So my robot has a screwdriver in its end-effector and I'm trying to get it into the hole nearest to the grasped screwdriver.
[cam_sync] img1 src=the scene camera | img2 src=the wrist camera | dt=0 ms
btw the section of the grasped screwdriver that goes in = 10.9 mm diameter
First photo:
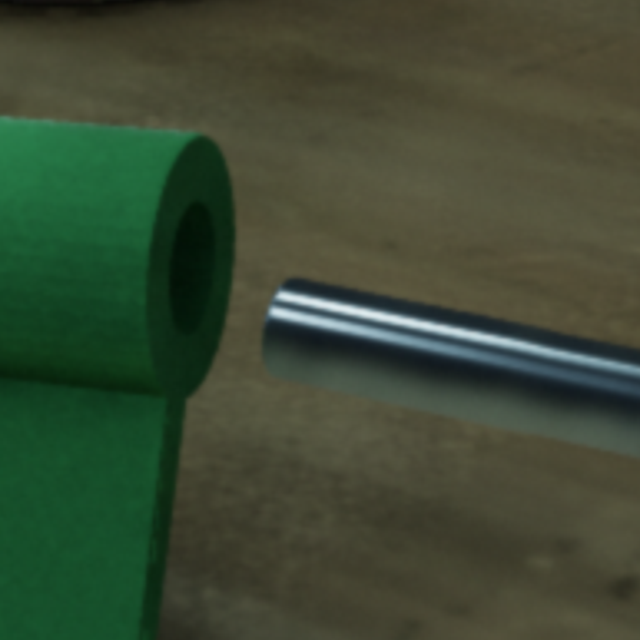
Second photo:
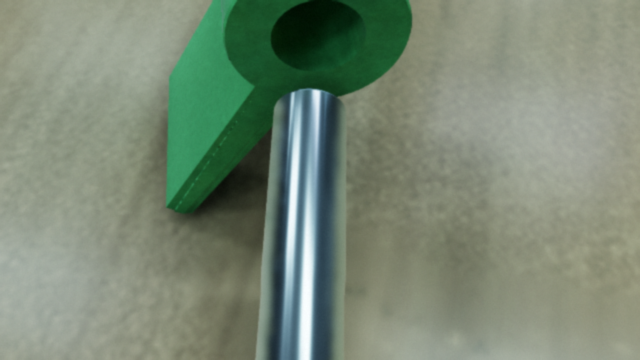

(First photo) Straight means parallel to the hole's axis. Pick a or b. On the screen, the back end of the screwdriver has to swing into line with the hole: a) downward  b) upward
b
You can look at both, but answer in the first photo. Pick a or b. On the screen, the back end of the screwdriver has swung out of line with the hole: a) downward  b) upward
a
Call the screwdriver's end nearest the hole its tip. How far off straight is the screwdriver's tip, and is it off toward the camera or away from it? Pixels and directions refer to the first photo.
5°, away from the camera
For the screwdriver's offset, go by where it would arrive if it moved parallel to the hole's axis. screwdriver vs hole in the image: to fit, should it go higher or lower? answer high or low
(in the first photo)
high
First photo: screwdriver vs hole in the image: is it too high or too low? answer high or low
low
